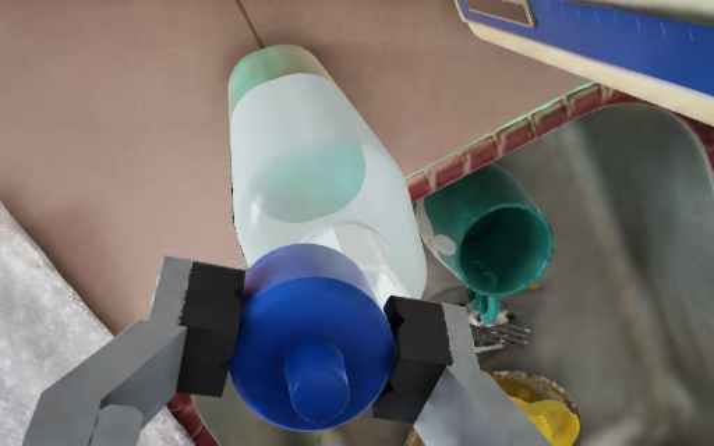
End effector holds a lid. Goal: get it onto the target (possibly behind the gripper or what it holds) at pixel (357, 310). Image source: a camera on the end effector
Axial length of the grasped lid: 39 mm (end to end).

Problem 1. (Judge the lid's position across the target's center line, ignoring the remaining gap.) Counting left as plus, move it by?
-11 mm

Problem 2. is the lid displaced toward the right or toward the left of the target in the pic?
toward the left

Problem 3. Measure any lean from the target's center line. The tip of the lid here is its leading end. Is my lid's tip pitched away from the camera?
Yes.

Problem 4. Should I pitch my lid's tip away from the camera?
No.

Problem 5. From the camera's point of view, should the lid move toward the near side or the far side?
Toward the far side.
